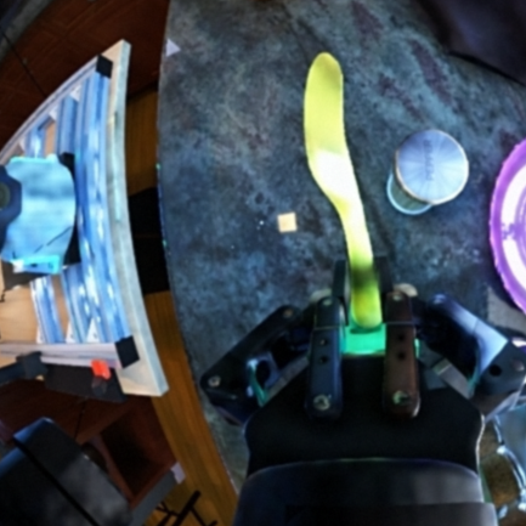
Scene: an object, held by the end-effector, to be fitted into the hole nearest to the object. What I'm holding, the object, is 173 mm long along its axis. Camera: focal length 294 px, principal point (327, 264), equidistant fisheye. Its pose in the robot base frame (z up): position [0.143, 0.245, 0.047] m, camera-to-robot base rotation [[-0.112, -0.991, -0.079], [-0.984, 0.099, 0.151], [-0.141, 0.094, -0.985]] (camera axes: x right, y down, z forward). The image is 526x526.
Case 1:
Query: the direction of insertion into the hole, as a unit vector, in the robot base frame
[-0.86, -0.01, -0.50]
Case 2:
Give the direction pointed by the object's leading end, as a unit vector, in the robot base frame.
[-0.85, -0.05, -0.52]
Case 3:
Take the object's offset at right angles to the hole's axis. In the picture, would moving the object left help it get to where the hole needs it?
Yes
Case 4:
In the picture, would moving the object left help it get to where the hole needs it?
Yes
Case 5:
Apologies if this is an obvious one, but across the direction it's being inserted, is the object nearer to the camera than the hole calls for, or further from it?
further
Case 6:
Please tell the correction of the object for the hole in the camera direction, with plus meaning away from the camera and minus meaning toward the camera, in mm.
-3.0 mm
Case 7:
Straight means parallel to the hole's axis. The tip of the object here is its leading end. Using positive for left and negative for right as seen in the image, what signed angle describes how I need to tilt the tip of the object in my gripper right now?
2°
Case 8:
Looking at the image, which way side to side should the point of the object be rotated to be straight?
Left
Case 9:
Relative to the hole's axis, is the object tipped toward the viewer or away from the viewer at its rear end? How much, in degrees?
1° toward
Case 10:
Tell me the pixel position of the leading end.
(370, 326)
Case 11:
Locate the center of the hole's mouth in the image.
(365, 330)
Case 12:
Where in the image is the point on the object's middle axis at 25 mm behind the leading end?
(365, 301)
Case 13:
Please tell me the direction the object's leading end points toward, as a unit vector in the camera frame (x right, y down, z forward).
[0.22, 0.79, 0.57]
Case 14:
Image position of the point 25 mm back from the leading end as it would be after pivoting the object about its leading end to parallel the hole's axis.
(367, 300)
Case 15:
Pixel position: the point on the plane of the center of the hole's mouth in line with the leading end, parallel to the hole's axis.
(370, 327)
